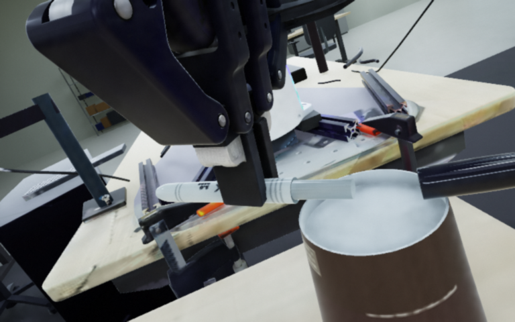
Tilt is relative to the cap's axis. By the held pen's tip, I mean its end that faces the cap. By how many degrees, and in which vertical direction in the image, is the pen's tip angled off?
8° down

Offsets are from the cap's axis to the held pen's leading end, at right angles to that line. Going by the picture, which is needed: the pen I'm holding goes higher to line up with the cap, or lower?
lower

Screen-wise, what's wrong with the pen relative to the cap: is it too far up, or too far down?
It's too far up on the screen.
